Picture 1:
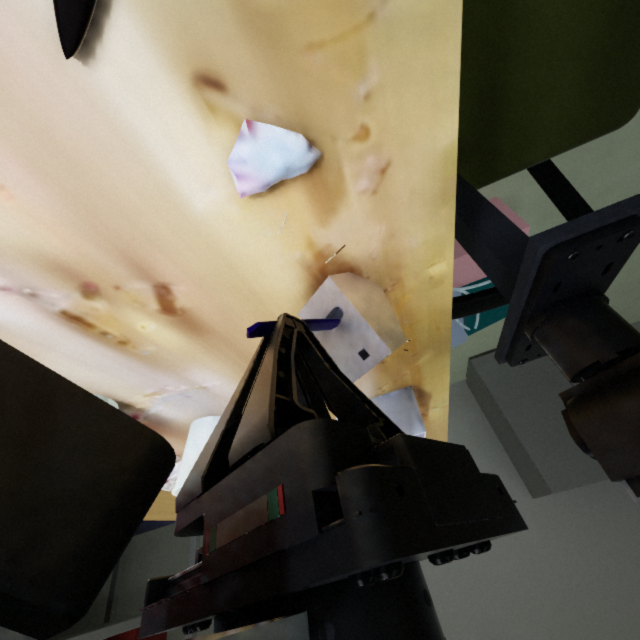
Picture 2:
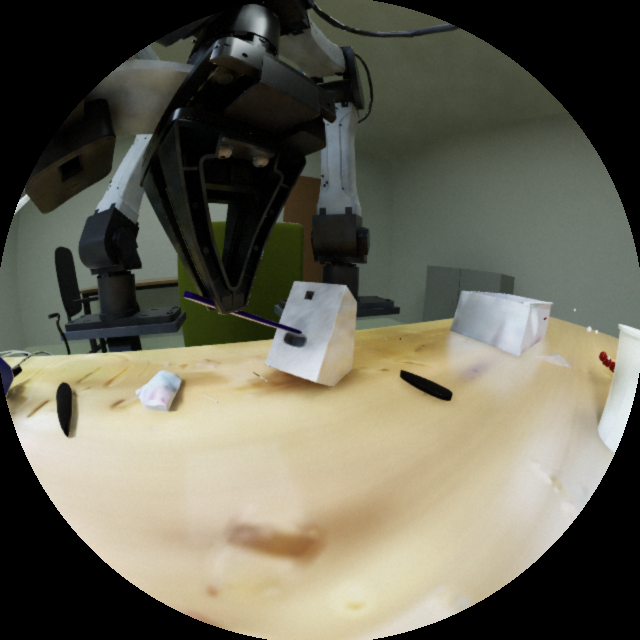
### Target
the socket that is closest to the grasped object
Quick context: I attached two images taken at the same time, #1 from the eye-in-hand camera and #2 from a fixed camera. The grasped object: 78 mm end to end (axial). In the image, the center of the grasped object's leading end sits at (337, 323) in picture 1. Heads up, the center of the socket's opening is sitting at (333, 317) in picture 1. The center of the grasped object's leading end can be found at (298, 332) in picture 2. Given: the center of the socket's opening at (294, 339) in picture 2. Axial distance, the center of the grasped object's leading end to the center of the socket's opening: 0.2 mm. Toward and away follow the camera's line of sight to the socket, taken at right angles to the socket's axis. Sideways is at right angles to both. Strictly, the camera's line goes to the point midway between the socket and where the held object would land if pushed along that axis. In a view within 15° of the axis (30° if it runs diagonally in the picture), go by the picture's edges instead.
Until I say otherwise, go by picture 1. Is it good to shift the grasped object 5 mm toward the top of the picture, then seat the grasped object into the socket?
No. Swing the grasped object's back end 9.7 degrees toward the bottom of the picture and 5.8 degrees further from the camera, pivoting on its leading end. Then make that move, and guide it straight in.
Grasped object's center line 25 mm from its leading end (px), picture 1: (316, 325)
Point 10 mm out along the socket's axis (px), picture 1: (325, 320)
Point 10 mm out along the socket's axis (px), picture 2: (286, 334)
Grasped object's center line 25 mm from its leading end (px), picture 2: (269, 323)
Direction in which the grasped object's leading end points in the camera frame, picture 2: [0.57, 0.25, 0.78]
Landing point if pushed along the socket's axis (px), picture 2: (298, 332)
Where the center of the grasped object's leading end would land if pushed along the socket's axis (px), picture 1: (337, 323)
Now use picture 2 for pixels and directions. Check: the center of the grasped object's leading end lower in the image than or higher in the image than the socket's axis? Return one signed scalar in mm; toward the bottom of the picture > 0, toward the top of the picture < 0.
-5
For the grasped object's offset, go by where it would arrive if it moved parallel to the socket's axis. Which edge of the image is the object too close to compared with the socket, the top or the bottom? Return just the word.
top
